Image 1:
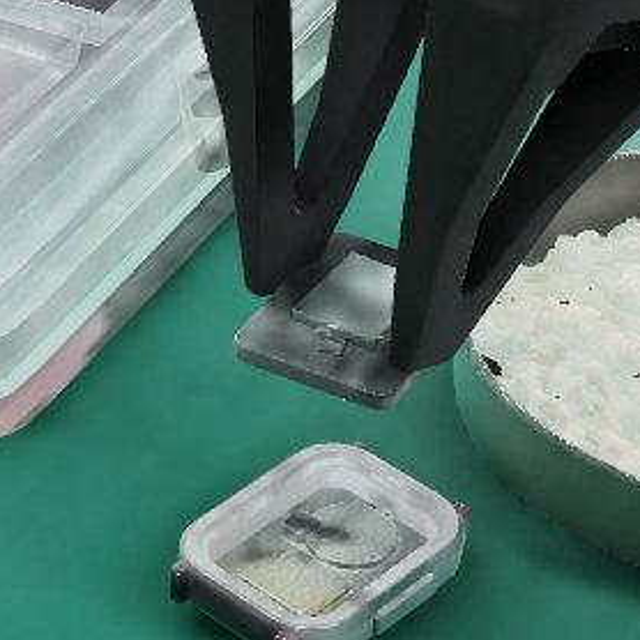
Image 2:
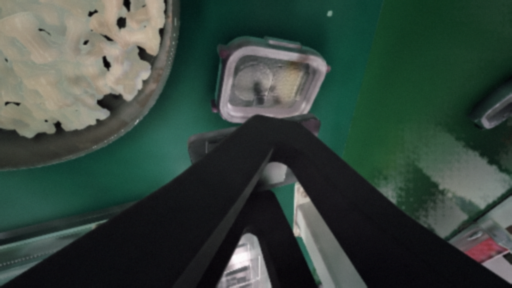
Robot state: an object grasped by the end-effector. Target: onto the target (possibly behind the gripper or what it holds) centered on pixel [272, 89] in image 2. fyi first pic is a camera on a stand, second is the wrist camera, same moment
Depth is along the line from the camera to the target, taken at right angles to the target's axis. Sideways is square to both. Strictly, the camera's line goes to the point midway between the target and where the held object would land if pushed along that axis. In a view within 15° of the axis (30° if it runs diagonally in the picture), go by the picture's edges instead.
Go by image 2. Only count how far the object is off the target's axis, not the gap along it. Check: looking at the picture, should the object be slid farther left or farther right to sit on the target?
Farther right

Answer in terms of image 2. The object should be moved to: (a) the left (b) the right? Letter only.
b

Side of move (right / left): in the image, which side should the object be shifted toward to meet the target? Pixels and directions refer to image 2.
Right

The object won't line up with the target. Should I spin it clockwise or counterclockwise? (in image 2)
Spin it 14.1° clockwise.

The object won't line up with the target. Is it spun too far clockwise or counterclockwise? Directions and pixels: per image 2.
It's spun 14.1° too far counterclockwise.

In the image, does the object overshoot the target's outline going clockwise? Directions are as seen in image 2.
No.
